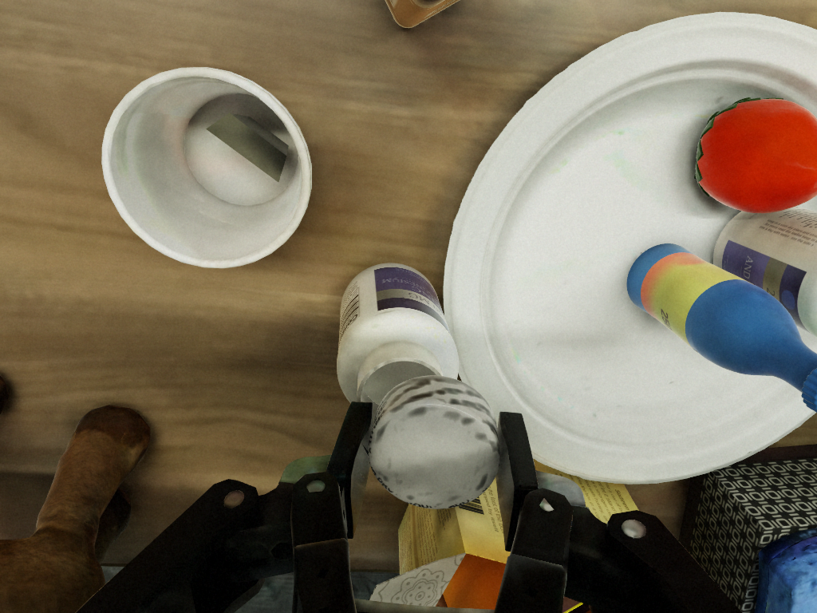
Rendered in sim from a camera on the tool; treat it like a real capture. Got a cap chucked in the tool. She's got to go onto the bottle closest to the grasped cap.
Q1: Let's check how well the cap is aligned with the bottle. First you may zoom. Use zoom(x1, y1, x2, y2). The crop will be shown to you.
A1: zoom(300, 240, 540, 480)
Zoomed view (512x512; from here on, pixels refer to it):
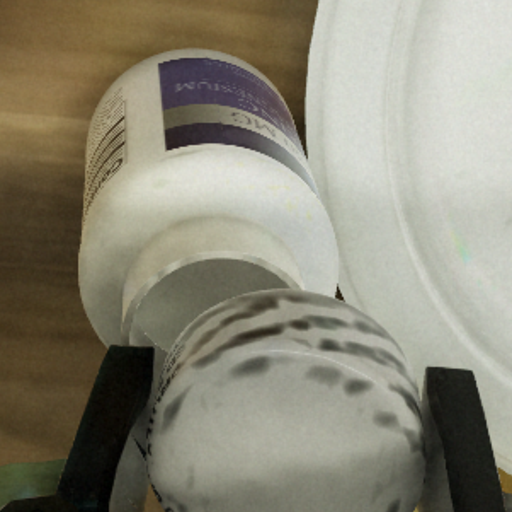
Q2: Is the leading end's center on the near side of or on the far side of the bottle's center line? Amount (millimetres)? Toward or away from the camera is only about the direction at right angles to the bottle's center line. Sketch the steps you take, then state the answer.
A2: Leading end at (288, 395), bottle at (219, 338)
Gap along the axis ≈ 12.5 mm
Pushed straight on, it lands at (278, 351)
Its miss has a component of 23.3 px to the far side
Scale that way ≈ 5.4 px/mm
Offset = 23.3 / 5.4 = 4.3 mm
Answer: Far side, 4.3 mm
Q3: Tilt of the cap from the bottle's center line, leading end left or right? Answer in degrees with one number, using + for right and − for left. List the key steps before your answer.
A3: Leading end at (288, 395)
10 mm back along its center line: (285, 436)
If it were straight, that would be at (297, 435)
The difference has a component of 12.0 px left
At about 6.99 px/mm, that's 12.0 / 6.99 = 1.7 mm
Its tail end leans asin(1.7 / 10) = 10° that way, so its leading end points right
Answer: 10
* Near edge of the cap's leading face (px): (269, 283)
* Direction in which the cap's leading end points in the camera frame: [0.09, -0.38, 0.92]
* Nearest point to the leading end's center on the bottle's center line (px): (225, 382)
